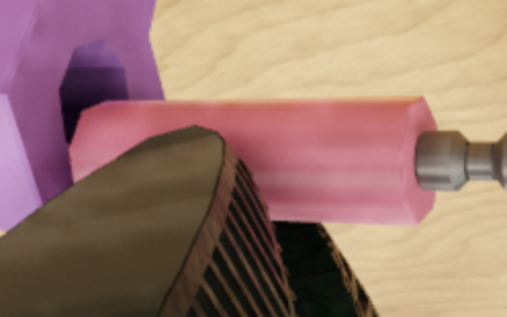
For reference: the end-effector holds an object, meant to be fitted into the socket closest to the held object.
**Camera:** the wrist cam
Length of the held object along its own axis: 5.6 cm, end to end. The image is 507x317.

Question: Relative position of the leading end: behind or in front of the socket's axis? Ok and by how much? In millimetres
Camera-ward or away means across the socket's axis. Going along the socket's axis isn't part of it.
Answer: in front, 1.8 mm
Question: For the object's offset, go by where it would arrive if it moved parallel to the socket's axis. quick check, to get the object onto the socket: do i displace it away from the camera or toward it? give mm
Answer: away from the camera, 1.8 mm
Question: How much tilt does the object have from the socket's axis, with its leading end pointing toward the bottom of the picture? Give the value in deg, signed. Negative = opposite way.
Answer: 1
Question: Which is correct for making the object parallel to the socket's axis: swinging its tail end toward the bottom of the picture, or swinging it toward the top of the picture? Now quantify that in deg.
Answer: down, 1°
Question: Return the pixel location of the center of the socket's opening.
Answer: (96, 102)
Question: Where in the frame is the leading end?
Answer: (99, 156)
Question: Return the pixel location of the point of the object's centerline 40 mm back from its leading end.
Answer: (442, 160)
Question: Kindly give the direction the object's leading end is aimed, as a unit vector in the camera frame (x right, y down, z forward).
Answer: [-0.88, 0.00, 0.48]
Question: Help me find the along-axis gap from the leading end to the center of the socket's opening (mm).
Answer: 1.7 mm
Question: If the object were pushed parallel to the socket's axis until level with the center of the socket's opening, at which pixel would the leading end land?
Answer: (87, 156)
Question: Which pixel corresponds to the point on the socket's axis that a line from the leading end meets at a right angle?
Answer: (108, 102)
